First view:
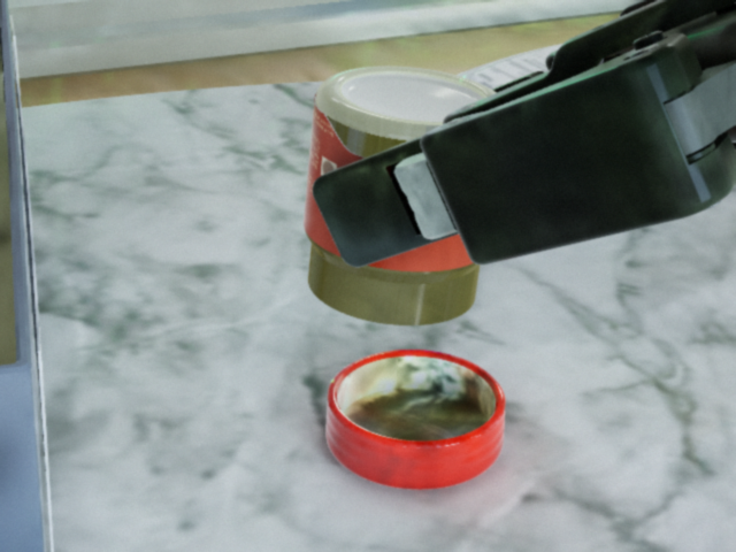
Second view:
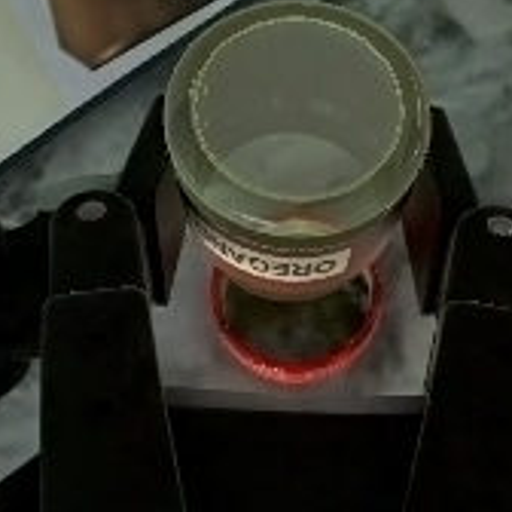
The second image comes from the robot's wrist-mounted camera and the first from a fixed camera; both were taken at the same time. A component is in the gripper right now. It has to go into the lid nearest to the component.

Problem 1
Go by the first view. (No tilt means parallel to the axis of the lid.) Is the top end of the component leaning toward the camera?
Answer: No
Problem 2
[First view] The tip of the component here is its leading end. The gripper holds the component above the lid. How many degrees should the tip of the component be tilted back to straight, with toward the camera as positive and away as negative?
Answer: -3°
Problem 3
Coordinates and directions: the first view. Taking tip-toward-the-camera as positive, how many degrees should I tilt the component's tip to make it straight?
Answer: -3 degrees
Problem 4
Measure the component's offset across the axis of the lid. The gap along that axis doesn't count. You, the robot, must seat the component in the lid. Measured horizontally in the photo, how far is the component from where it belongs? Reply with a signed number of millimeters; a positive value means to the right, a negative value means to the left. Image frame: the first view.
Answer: -7.1 mm
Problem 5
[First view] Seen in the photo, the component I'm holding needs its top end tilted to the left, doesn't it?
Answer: Yes
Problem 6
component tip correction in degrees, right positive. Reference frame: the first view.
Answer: 4
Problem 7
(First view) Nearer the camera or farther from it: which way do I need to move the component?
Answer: Nearer the camera.
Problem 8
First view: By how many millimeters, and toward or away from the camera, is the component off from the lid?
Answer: 3.3 mm away from the camera.
